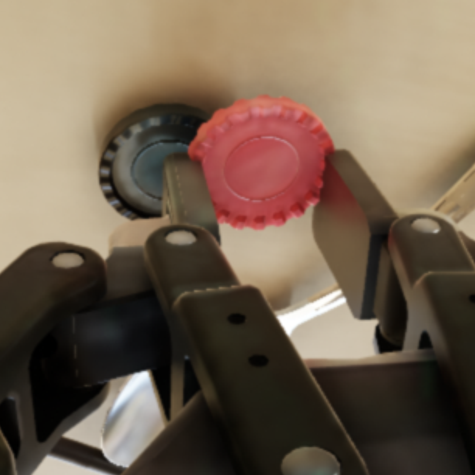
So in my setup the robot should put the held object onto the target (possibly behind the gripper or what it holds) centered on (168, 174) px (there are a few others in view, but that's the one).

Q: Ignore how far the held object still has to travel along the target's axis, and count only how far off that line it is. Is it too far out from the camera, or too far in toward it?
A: Too far in toward the camera, 4 mm.

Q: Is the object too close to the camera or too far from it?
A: Too close

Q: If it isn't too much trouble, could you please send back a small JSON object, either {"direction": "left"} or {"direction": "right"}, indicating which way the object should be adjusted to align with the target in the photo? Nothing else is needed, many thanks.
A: {"direction": "left"}

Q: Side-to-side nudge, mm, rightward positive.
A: -20 mm

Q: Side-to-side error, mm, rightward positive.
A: 20 mm
